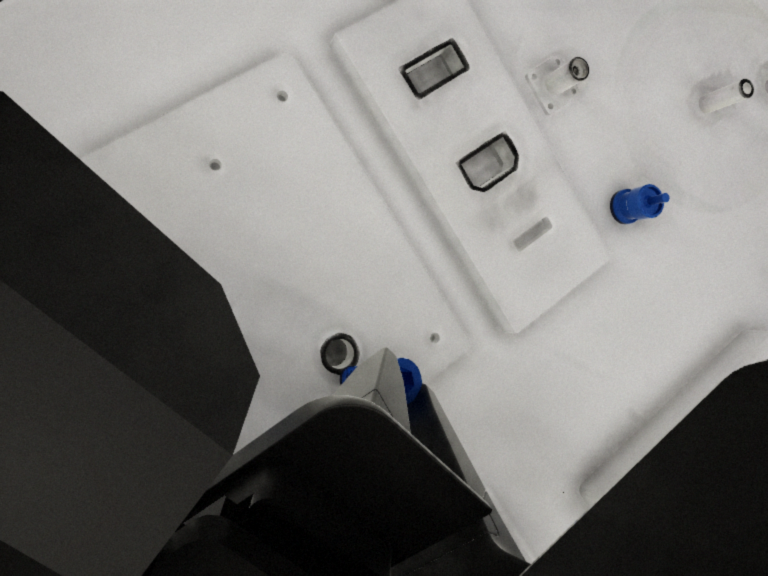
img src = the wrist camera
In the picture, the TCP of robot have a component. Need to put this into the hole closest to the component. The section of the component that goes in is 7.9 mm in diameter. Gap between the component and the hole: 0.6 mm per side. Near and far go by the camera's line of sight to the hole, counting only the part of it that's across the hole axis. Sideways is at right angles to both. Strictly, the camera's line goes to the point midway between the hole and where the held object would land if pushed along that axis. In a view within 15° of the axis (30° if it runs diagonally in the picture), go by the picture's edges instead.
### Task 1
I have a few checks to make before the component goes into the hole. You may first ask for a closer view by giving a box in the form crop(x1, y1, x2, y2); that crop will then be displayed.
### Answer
crop(290, 320, 400, 430)
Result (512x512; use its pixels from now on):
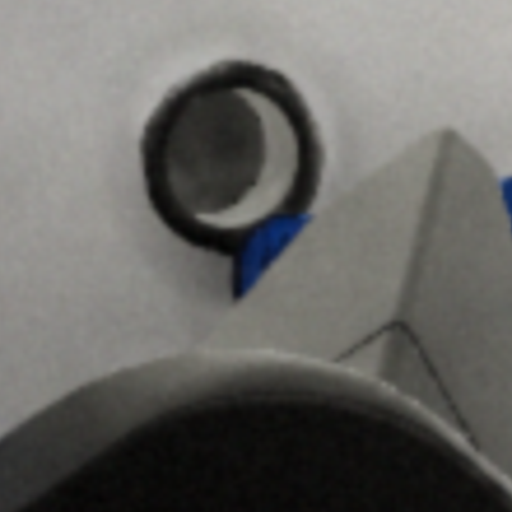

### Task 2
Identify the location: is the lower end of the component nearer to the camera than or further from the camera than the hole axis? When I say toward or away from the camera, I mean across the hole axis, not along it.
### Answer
Further

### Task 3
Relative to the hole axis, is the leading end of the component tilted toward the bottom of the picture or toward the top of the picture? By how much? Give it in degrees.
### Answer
Unclear from this view: probably between 2° up and 33° down. A closer look or another angle would help.

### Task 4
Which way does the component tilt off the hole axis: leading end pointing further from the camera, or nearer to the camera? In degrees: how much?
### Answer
Hard to tell from this view: probably between 26° nearer and 10° further. I'd look again from closer, or from another side.

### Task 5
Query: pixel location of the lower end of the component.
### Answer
[281, 276]

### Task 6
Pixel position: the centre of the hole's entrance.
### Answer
[233, 158]

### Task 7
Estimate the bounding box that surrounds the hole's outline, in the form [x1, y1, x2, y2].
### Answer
[166, 88, 299, 227]

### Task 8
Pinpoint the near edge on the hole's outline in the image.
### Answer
[169, 134]

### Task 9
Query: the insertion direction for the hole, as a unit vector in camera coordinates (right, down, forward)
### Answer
[-0.32, 0.03, 0.95]

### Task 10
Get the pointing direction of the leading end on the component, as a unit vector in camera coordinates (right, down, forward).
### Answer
[-0.55, 0.11, 0.83]

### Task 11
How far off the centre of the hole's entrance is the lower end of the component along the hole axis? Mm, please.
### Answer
4.6 mm

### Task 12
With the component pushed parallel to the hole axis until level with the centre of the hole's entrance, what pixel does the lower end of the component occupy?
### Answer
[263, 268]
